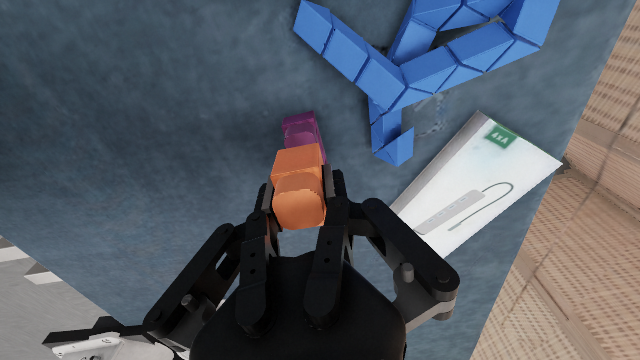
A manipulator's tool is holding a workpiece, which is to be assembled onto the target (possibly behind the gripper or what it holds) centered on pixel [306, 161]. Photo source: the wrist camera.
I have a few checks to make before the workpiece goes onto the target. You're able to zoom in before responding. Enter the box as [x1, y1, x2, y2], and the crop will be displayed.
[210, 70, 410, 270]
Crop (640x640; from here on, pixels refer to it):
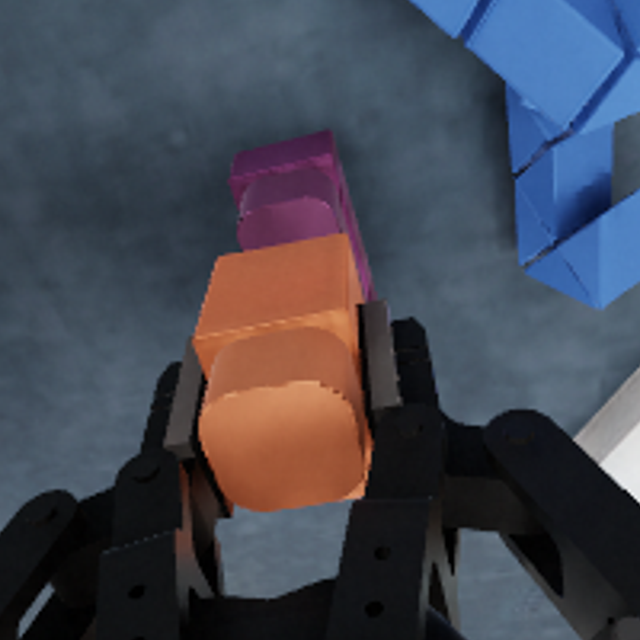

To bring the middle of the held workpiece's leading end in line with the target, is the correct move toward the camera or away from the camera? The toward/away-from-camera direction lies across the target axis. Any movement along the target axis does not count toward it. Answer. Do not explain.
Away

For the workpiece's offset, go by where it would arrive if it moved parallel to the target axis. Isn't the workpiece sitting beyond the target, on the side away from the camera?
No

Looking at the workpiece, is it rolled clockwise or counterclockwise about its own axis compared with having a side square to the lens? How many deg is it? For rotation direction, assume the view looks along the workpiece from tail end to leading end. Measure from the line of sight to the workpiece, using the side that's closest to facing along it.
Counterclockwise, 16°

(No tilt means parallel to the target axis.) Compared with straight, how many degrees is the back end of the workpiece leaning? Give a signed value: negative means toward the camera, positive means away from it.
-5°

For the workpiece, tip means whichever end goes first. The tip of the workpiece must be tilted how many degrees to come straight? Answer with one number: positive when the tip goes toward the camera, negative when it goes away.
+5°

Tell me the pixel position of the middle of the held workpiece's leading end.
(313, 358)

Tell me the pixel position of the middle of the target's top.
(308, 294)

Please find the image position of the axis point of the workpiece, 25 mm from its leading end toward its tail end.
(310, 418)

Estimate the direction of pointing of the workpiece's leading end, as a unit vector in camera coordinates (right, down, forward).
[-0.01, -0.53, 0.85]

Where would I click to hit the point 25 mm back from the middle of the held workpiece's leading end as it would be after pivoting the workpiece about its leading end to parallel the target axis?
(312, 425)

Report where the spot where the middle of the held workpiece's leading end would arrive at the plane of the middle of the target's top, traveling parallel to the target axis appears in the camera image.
(314, 278)
